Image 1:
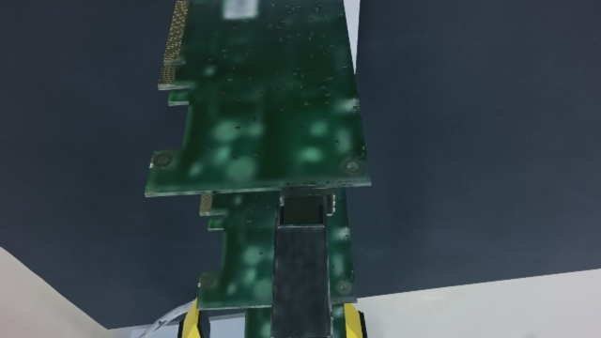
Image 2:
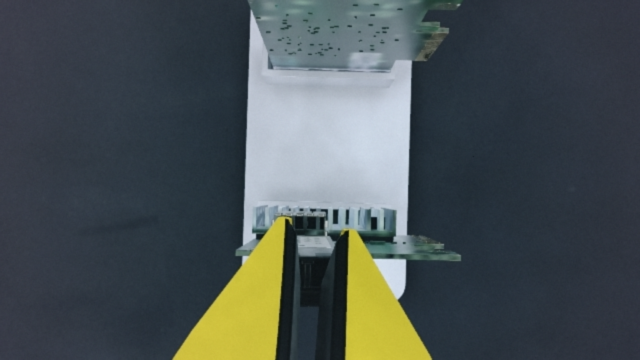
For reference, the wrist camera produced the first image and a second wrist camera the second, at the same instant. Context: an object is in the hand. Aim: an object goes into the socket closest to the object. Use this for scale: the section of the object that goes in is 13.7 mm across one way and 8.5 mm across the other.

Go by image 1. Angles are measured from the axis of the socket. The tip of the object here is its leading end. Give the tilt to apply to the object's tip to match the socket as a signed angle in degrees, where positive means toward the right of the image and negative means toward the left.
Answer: -2°
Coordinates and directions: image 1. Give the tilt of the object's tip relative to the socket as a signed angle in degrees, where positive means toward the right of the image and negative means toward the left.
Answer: +2°
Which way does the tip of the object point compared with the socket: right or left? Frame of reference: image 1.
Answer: Right
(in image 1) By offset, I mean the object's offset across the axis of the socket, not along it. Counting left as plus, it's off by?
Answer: 1.7 mm
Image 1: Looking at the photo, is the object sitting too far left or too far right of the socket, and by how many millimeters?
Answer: Too far left, 1.7 mm
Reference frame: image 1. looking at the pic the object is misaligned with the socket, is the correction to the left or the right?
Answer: to the right
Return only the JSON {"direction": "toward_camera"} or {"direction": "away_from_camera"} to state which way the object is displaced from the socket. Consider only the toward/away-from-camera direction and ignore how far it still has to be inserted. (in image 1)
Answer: {"direction": "toward_camera"}
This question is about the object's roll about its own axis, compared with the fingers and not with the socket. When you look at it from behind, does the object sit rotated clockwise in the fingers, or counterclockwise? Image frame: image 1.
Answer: counterclockwise
